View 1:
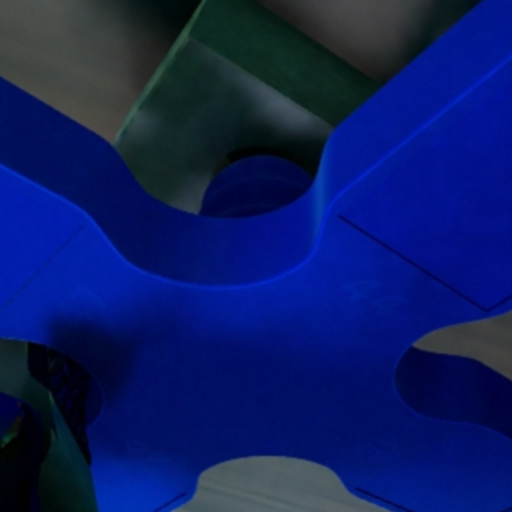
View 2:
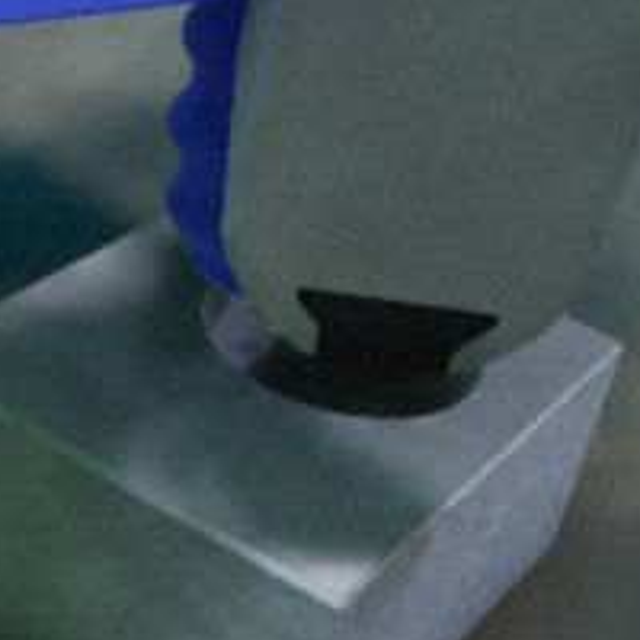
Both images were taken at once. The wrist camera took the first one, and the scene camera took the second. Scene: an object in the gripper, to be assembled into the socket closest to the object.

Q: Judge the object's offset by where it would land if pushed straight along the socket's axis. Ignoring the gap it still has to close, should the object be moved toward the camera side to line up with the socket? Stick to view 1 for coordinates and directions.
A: No
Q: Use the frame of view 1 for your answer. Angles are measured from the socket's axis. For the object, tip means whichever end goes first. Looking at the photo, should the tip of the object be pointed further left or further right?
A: It should be pointed further right.
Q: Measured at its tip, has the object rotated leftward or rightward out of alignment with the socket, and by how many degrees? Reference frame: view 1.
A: Leftward, 7°
